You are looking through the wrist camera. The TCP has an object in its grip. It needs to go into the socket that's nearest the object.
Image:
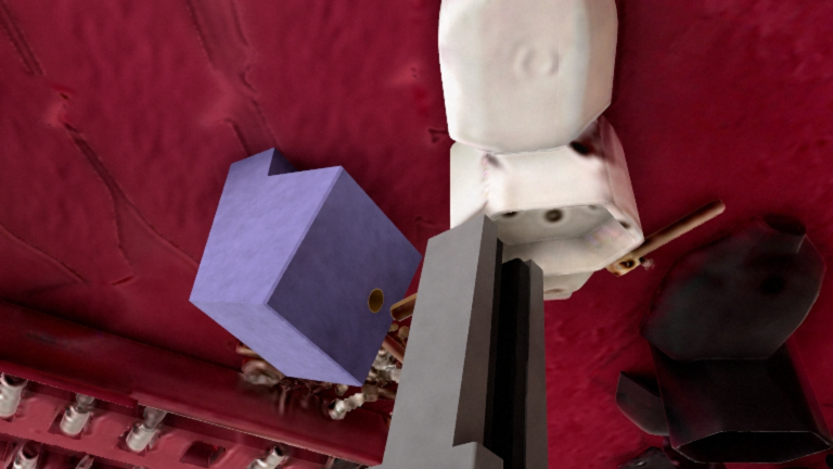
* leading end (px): (393,314)
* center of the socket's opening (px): (376,300)
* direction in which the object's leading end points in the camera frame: [-0.82, 0.42, 0.38]
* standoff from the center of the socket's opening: 6.9 mm
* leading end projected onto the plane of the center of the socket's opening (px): (368,313)
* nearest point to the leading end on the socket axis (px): (400,301)
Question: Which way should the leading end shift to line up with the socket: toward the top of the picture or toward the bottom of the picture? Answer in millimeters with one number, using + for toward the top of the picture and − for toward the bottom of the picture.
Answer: +2.7
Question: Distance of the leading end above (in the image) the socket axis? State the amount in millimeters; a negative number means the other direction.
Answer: -2.7
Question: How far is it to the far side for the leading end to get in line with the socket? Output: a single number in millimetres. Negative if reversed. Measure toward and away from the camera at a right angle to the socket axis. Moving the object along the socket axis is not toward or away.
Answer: +2.0
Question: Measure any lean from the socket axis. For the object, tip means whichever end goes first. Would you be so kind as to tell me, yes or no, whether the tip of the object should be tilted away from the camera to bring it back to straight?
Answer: Yes
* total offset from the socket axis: 3.4 mm
